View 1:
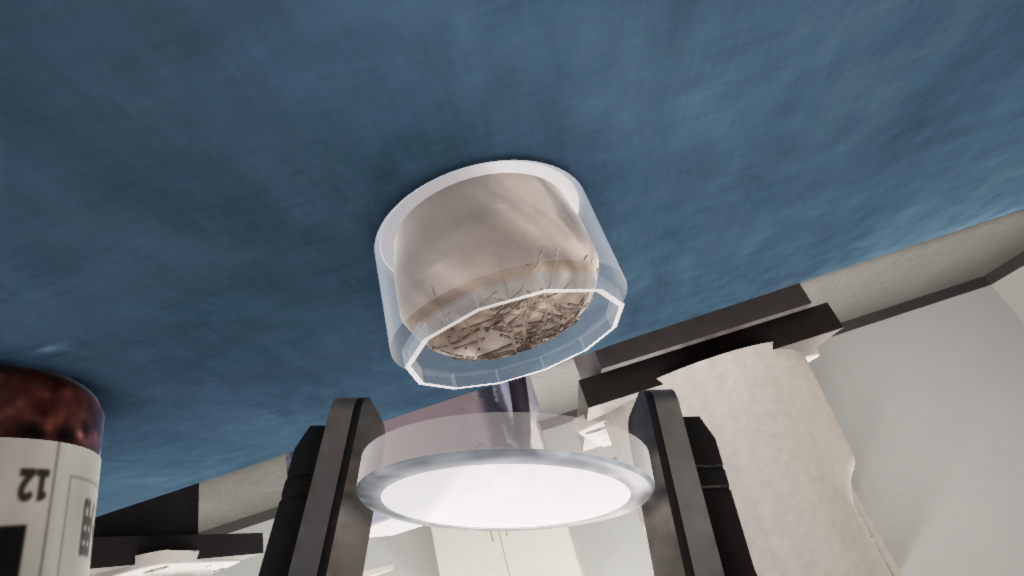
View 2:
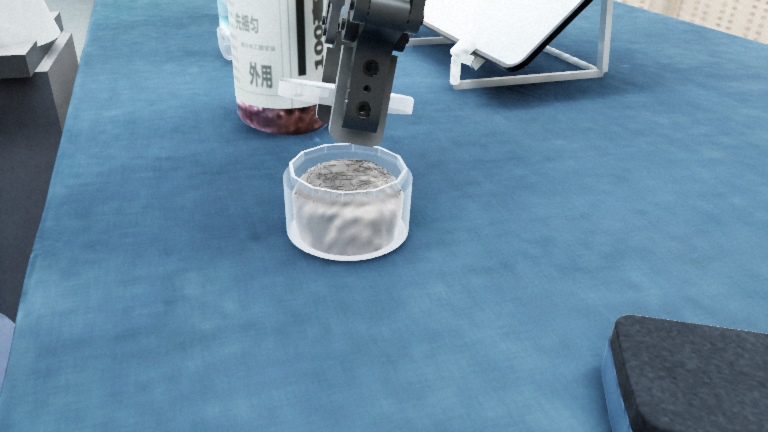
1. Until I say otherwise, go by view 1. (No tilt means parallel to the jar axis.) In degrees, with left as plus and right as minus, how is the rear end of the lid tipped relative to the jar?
+14.2°
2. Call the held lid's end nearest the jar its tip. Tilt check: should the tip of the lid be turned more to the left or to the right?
left
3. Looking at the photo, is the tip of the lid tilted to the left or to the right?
To the right.
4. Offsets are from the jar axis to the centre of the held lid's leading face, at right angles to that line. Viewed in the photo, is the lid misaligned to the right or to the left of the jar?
Left
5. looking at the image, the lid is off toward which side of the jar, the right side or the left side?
the left side
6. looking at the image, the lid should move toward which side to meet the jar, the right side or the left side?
the right side
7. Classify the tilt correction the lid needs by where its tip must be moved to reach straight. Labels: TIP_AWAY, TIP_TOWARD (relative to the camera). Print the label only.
TIP_TOWARD
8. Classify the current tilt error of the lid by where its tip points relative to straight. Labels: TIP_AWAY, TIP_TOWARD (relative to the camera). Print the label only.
TIP_AWAY
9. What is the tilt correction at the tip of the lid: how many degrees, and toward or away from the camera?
10.5° toward the camera
